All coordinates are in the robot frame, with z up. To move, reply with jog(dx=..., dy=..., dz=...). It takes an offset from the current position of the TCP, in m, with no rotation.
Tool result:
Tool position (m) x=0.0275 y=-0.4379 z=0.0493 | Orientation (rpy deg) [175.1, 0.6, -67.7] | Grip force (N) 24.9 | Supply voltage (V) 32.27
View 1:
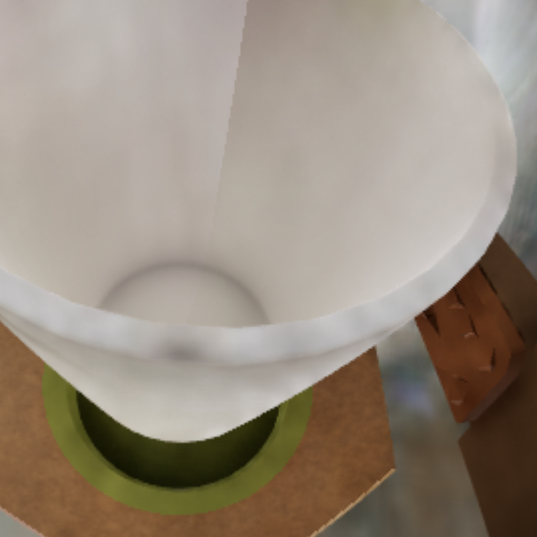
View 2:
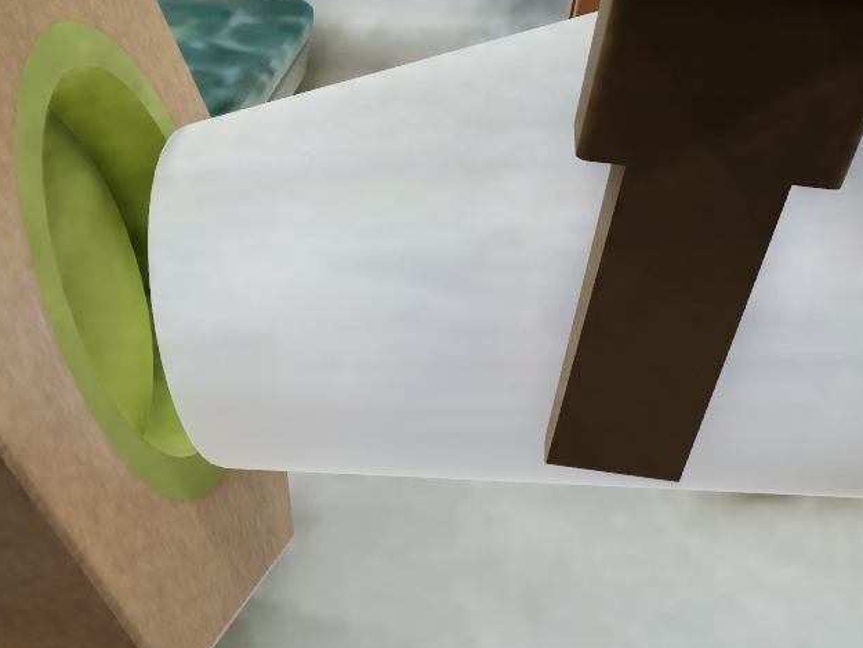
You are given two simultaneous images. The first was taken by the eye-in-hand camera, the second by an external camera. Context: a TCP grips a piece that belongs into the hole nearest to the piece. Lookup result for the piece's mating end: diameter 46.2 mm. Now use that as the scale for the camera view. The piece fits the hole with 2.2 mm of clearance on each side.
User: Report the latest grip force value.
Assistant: 24.9 N
